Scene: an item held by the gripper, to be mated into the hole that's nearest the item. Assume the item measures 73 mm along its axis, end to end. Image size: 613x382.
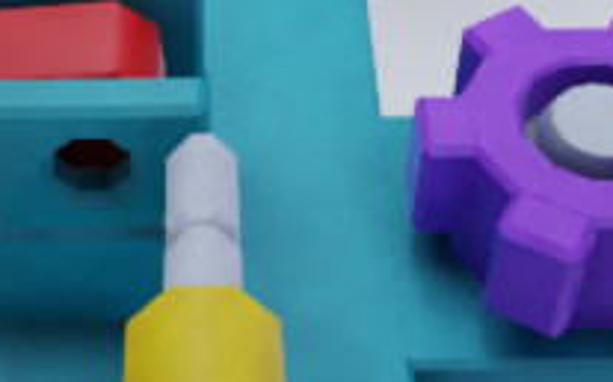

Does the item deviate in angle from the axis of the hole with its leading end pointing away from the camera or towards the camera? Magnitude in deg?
14° away
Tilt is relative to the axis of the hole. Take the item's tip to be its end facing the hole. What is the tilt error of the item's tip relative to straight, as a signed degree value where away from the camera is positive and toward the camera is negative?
+14°
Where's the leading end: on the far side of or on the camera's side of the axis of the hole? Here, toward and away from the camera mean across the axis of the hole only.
Camera's side
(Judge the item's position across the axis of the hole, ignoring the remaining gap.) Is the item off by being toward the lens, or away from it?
Toward the lens, 8.7 mm.
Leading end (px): [201, 150]
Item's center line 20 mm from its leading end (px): [203, 254]
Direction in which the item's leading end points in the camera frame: [0.01, -0.52, 0.85]
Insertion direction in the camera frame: [0.01, -0.72, 0.70]
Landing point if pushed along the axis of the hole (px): [201, 128]
